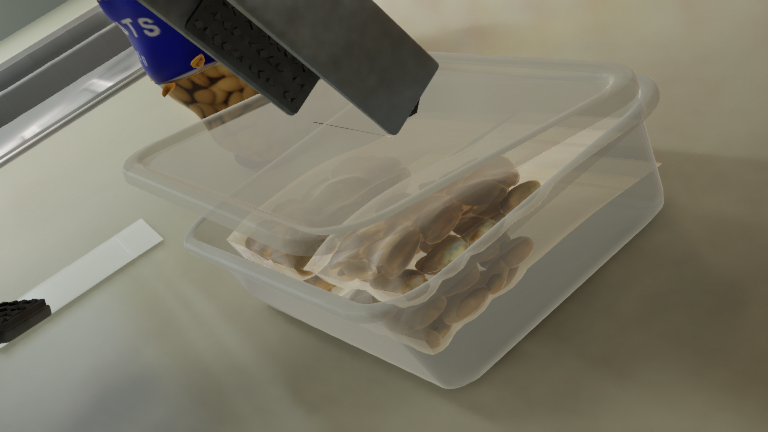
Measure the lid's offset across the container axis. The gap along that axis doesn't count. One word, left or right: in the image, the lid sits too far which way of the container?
left
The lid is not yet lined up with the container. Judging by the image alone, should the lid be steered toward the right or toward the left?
Toward the right
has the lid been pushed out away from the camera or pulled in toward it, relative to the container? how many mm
pushed out away from the camera, 2.1 mm
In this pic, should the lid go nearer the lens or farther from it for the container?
Nearer
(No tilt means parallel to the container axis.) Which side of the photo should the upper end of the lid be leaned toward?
The left.
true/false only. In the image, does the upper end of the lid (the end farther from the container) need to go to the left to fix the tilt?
true
